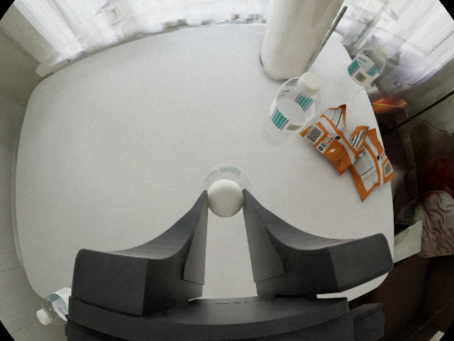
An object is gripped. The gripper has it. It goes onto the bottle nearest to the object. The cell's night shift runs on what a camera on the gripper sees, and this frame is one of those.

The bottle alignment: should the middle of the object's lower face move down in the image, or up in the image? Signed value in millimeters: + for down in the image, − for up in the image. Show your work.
Lower end at (225, 196), bottle at (226, 187)
Gap along the axis ≈ 23.0 mm
Pushed straight on, it lands at (225, 197)
Its miss has a component of 9.7 px down in the image
Scale that way ≈ 1.09 px/mm
Offset = 9.7 / 1.09 = 8.9 mm
Answer: -8.9

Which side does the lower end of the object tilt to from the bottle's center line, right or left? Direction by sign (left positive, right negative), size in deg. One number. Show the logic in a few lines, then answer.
Lower end at (225, 196)
10 mm back along its center line: (225, 200)
If it were straight, that would be at (224, 196)
The difference has a component of 0.5 px right
At about 1.35 px/mm, that's 0.5 / 1.35 = 0.4 mm
Its upper end leans asin(0.4 / 10) = 2° that way, so its lower end points left
Answer: 2

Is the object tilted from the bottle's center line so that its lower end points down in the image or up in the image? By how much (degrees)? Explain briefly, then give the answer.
Lower end at (225, 196)
10 mm back along its center line: (225, 200)
If it were straight, that would be at (224, 196)
The difference has a component of 3.7 px down in the image
At about 1.34 px/mm, that's 3.7 / 1.34 = 2.8 mm
Its upper end leans asin(2.8 / 10) = 16° that way, so its lower end points up in the image
Answer: up, 16°

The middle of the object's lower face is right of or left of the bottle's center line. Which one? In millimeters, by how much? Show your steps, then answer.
Lower end at (225, 196), bottle at (226, 187)
Gap along the axis ≈ 23.0 mm
Pushed straight on, it lands at (225, 197)
Its miss has a component of 1.8 px left
Scale that way ≈ 1.09 px/mm
Offset = 1.8 / 1.09 = 1.7 mm
Answer: left, 1.7 mm

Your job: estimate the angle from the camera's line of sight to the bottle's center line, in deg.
4°

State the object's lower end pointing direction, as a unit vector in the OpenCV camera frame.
[-0.05, -0.12, 0.99]
